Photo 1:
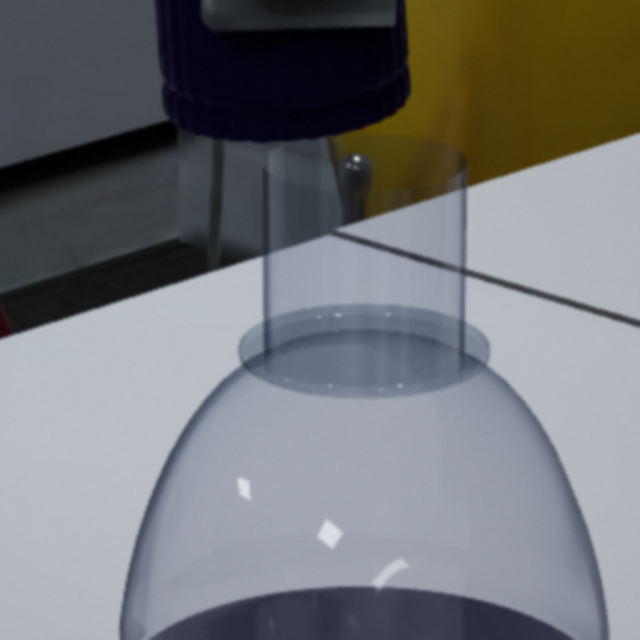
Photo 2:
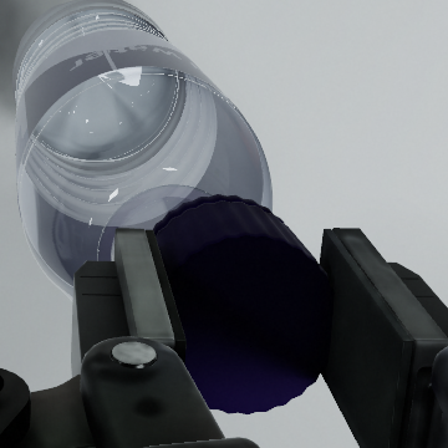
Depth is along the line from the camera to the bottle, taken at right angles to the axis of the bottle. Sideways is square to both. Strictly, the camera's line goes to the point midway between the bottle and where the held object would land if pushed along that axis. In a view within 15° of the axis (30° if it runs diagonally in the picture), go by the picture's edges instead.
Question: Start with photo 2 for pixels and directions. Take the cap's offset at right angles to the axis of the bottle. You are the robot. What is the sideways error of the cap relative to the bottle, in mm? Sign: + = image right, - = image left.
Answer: +6.6 mm
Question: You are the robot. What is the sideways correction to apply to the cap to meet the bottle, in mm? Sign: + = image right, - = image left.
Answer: -6.6 mm
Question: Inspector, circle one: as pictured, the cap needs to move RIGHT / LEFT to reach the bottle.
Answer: Left
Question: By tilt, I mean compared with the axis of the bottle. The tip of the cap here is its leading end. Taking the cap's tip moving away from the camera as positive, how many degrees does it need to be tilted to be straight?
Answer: -4.4°
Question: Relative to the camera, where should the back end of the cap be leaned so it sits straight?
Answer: Away from the camera
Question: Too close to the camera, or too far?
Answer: Too close.
